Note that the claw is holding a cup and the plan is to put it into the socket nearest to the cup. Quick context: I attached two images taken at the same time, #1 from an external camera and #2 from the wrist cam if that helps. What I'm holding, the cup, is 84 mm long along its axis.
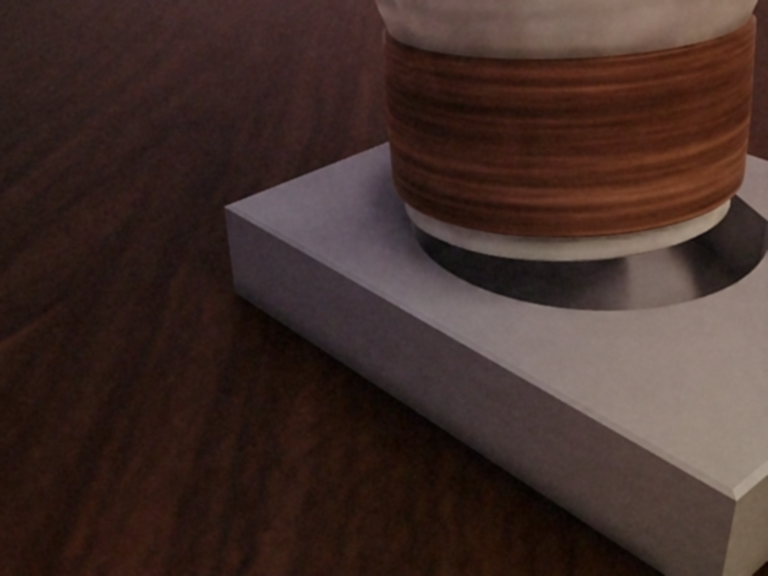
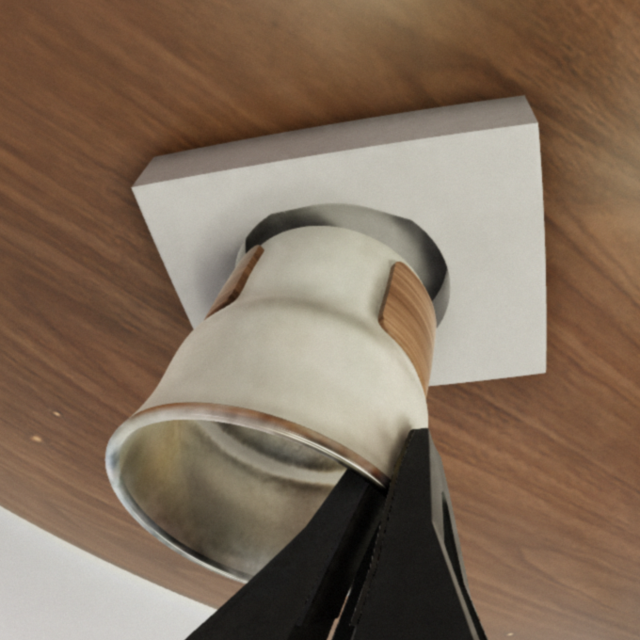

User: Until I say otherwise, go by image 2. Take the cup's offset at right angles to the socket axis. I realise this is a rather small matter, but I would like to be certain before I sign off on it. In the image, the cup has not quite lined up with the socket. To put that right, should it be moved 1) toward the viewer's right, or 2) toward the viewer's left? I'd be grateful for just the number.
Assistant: 1

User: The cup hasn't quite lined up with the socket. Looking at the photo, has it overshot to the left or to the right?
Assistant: It has overshot to the left.

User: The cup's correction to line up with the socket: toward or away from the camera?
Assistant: Toward

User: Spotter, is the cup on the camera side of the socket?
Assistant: No

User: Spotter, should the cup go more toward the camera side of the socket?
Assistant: Yes

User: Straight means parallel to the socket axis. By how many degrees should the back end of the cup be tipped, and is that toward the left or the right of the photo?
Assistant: 7°, toward the right.
